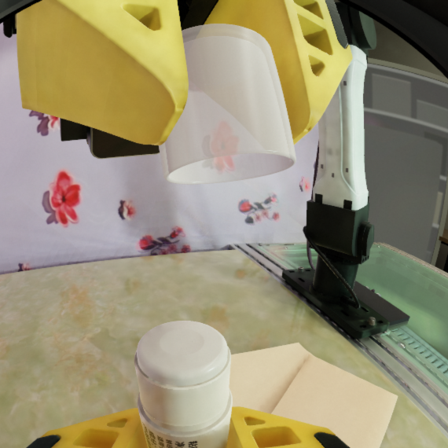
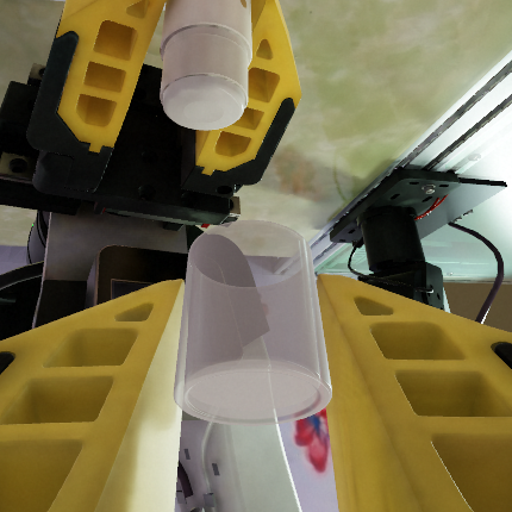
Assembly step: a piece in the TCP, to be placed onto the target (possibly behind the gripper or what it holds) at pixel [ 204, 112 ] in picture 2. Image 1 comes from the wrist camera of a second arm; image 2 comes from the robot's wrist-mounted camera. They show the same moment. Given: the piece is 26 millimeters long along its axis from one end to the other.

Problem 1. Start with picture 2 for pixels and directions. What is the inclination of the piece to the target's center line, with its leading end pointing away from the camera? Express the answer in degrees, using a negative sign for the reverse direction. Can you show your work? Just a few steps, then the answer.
If it were straight, the piece would be seen about 74° from end-on
It's seen about 57° from end-on
Its rear end leans 74 - 57 = 17° nearer to the camera, so its leading end points further from the camera
=> 17
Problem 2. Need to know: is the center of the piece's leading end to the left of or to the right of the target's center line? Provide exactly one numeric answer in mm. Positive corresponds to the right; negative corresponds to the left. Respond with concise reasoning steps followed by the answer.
Leading end at (249, 256), target at (204, 112)
Gap along the axis ≈ 35.8 mm
Pushed straight on, it lands at (244, 113)
Its miss has a component of 40.3 px to the right
Scale that way ≈ 3.98 px/mm
Offset = 40.3 / 3.98 = 10.1 mm
=> 10.1
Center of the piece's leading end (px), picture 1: (230, 171)
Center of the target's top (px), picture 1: (182, 340)
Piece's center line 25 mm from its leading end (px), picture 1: (210, 64)
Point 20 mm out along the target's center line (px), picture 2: (202, 186)
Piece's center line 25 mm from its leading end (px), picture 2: (252, 392)
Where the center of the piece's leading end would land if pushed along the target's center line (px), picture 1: (222, 330)
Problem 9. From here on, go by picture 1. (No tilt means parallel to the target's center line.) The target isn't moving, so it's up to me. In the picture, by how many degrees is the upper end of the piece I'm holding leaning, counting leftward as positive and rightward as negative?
9°
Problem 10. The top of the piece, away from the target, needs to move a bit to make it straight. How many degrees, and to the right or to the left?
9° to the right
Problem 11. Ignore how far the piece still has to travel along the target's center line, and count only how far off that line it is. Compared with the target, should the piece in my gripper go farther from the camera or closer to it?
It should go closer to the camera.
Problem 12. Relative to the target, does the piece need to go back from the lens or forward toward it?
Forward toward the lens, 4.4 mm.
